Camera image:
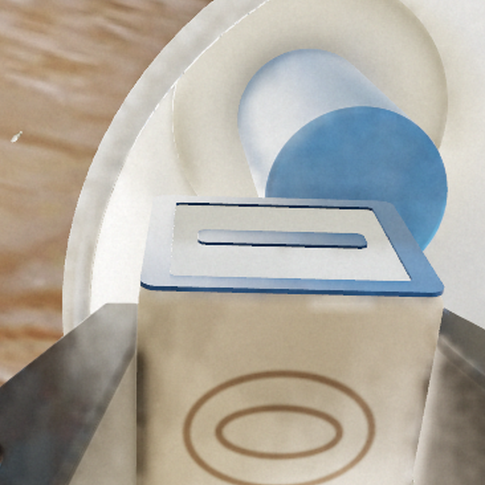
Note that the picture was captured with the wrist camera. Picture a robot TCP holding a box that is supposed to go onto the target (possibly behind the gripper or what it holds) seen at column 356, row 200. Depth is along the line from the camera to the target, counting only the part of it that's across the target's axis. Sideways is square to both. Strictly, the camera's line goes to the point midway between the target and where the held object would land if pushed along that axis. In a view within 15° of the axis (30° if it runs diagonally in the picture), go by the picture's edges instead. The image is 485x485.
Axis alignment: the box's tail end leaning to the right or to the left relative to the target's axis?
left
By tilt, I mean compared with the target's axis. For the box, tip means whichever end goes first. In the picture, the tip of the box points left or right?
right
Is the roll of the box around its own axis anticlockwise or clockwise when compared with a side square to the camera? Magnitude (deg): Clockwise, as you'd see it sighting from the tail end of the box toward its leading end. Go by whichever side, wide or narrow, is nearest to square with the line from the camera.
clockwise, 14°
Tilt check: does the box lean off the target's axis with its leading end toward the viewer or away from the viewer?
toward
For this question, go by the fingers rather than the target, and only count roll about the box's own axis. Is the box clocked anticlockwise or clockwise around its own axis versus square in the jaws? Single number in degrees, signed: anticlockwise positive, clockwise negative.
-1
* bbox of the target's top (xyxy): [265, 107, 449, 286]
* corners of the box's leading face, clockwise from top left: (152, 190), (391, 200), (359, 415), (145, 408)
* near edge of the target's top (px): (321, 116)
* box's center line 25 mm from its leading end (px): (282, 416)
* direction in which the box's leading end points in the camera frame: [-0.02, -0.44, 0.90]
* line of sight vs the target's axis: 21°
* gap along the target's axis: 33.4 mm
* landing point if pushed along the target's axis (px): (241, 226)
